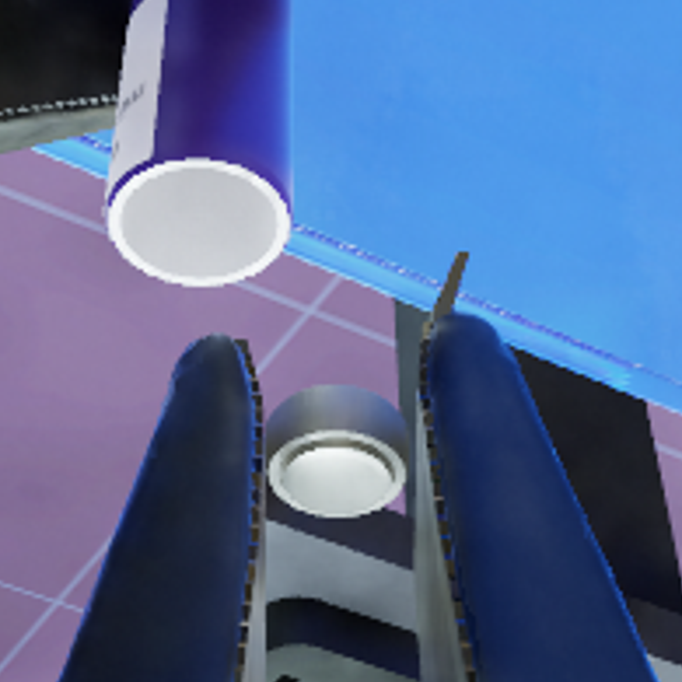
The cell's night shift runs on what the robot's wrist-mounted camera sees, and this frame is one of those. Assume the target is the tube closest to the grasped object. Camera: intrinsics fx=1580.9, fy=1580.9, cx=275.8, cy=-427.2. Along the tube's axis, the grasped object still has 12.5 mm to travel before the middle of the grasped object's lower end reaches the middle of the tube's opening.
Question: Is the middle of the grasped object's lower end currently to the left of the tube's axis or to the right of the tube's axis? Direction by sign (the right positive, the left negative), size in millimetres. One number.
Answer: 9.3
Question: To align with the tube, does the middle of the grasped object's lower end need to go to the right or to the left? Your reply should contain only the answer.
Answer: left
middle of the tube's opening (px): (199, 223)
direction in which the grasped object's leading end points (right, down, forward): [0.02, -0.46, 0.89]
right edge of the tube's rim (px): (279, 225)
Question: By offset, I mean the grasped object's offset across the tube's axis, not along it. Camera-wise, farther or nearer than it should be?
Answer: Farther
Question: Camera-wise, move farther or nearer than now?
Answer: Nearer
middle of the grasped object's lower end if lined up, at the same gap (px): (186, 393)
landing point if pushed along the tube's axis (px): (333, 255)
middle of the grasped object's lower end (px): (336, 427)
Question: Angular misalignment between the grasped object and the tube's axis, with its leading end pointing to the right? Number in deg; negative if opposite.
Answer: 0
